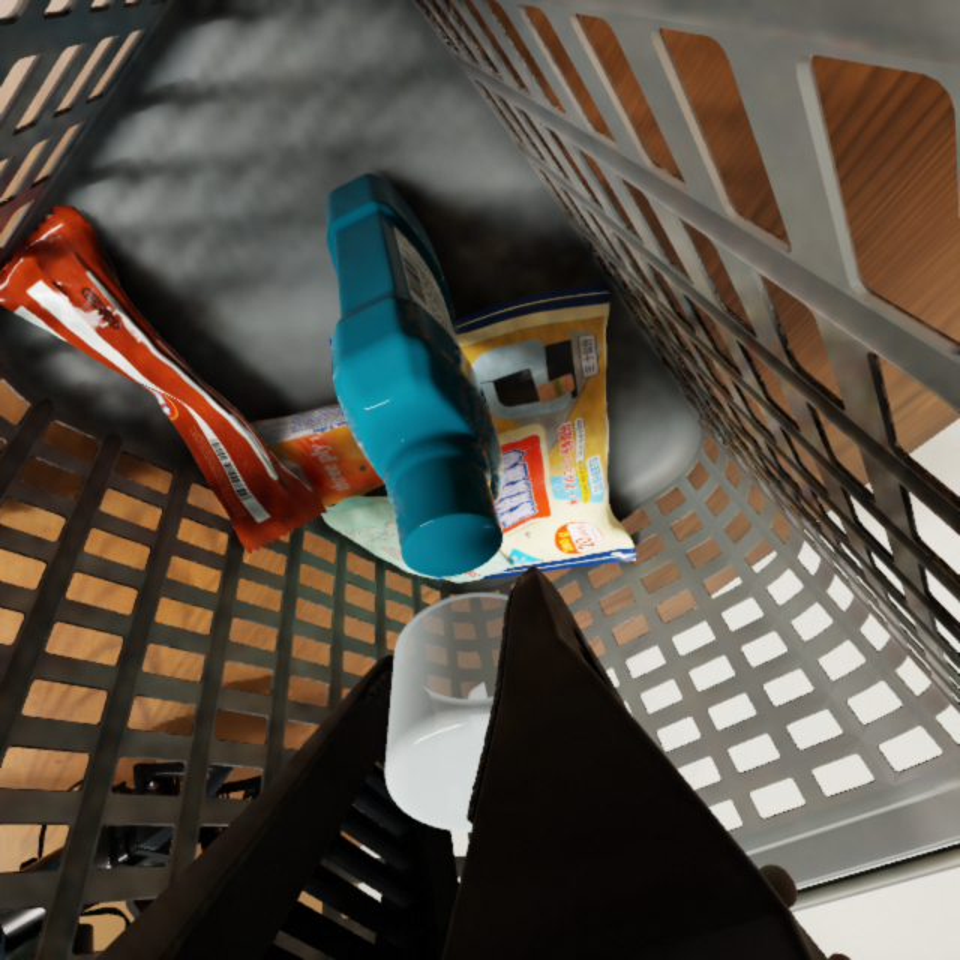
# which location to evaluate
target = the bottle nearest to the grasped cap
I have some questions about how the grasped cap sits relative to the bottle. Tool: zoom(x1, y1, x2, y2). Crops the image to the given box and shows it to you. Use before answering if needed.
zoom(210, 340, 680, 810)
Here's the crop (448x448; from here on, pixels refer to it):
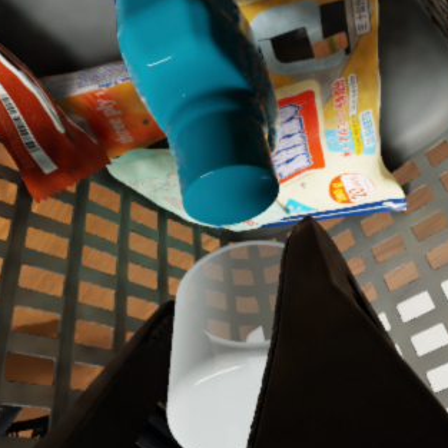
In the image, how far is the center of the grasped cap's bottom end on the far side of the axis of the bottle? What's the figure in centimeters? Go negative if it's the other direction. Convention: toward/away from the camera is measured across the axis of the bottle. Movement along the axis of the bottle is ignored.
-0.58
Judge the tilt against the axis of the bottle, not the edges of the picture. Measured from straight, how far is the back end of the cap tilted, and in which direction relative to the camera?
17°, toward the camera
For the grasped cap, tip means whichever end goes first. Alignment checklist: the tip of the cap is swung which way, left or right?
right
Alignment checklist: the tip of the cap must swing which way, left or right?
left
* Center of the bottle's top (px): [232, 200]
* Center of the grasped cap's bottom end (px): [254, 296]
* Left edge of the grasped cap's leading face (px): [177, 309]
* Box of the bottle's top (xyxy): [183, 168, 280, 228]
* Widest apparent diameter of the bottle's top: 99 px
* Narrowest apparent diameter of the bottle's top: 57 px
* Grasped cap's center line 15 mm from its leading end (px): [260, 358]
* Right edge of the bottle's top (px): [280, 189]
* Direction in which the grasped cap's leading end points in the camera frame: [-0.08, -0.51, 0.86]
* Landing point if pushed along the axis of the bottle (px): [230, 187]
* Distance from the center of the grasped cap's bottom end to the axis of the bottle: 0.58 cm
